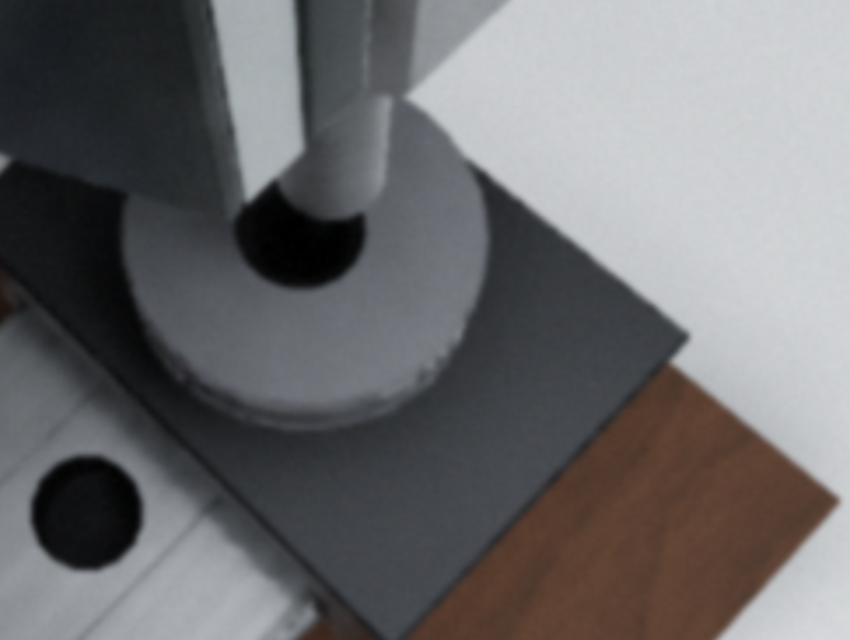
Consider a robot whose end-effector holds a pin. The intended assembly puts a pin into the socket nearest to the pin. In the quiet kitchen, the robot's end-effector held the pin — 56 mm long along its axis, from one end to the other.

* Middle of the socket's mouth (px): (299, 227)
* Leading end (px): (330, 176)
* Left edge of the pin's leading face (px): (277, 174)
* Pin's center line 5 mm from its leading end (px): (330, 143)
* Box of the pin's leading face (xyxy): [277, 129, 384, 225]
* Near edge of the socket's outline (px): (296, 280)
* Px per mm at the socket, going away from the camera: 14.2
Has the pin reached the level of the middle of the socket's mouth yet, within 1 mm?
No
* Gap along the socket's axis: 1.3 cm
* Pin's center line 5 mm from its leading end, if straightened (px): (333, 143)
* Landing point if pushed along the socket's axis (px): (324, 246)
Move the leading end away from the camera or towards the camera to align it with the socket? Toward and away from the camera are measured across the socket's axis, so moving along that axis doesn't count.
Away
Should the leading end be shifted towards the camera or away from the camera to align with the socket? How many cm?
0.1 cm away
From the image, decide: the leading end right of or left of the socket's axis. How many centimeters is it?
0.2 cm right
